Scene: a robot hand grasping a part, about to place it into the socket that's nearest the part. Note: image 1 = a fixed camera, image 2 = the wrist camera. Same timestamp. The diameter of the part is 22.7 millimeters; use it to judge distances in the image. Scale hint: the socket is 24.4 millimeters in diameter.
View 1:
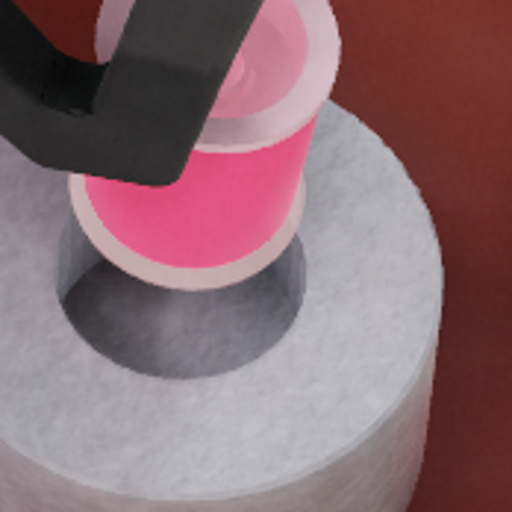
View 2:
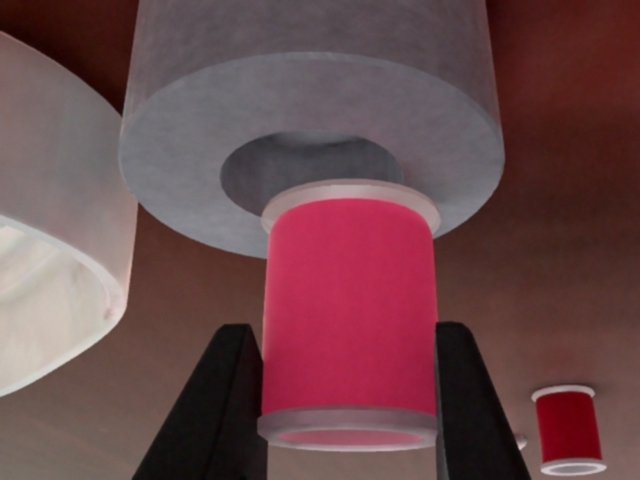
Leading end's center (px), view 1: (186, 189)
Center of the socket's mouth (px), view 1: (180, 271)
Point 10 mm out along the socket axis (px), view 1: (183, 214)
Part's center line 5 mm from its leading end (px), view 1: (191, 163)
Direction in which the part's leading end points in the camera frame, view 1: [-0.08, 0.49, 0.87]
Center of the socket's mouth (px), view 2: (311, 182)
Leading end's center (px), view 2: (350, 217)
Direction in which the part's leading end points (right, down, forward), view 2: [0.02, -0.93, 0.37]
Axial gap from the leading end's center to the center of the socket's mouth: 0.0063 m
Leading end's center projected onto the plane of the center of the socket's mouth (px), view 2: (349, 175)
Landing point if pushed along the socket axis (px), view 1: (184, 224)
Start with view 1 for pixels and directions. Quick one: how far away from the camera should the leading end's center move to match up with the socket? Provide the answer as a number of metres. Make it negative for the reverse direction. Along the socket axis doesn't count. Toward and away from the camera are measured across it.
-0.0053
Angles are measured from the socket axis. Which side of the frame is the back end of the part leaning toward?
Right
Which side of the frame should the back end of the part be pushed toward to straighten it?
Left
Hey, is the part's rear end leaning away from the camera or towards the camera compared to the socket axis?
Towards
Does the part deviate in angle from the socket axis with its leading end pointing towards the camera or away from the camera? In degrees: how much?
Away, 3°
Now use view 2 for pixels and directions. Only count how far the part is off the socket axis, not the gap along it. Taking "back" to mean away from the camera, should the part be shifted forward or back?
back
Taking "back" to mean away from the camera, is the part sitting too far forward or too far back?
too far forward
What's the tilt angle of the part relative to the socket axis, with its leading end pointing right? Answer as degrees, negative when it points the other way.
1
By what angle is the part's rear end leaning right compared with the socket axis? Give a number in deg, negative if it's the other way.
-1
